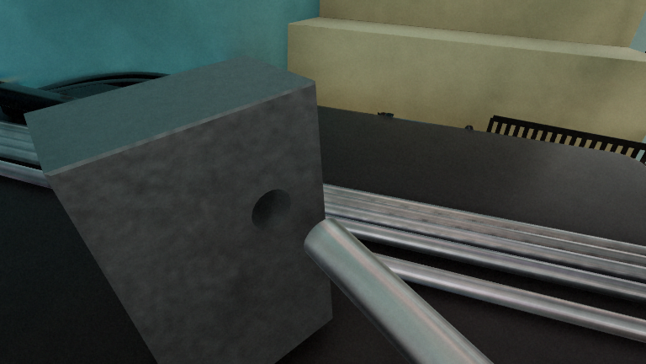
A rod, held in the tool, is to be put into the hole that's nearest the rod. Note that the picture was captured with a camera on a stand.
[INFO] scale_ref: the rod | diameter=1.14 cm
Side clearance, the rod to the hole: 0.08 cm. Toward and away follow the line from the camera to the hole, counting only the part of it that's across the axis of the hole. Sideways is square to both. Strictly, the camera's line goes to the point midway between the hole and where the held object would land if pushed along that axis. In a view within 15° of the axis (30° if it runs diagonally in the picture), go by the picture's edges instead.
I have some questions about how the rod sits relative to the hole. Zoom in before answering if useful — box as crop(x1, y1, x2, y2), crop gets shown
crop(170, 74, 460, 364)
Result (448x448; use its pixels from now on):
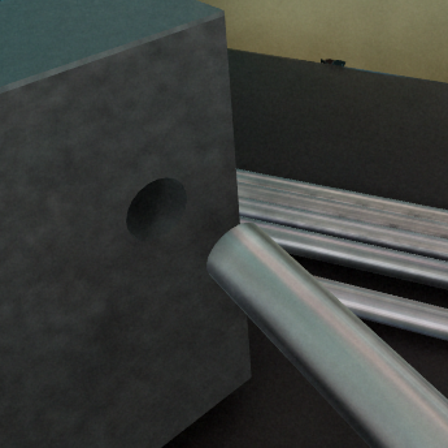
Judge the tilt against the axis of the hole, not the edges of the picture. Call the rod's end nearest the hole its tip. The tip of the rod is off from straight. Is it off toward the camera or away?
toward
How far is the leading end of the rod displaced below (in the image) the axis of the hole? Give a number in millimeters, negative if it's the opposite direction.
-3.1
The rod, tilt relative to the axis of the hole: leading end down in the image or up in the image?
up
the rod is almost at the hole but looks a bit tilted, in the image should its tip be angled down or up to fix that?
its tip should be angled down.
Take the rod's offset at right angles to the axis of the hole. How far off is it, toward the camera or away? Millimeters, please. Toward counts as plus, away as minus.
-2.6 mm
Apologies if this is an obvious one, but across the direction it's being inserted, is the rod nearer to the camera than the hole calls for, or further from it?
further
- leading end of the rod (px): [233, 249]
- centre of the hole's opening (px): [157, 210]
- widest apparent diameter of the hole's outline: 72 px
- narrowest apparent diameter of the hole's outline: 50 px
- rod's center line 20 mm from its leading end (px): [317, 332]
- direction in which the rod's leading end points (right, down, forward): [-0.62, -0.53, 0.58]
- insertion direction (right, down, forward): [-0.64, -0.41, 0.65]
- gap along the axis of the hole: 17.1 mm
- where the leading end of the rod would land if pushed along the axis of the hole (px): [176, 203]
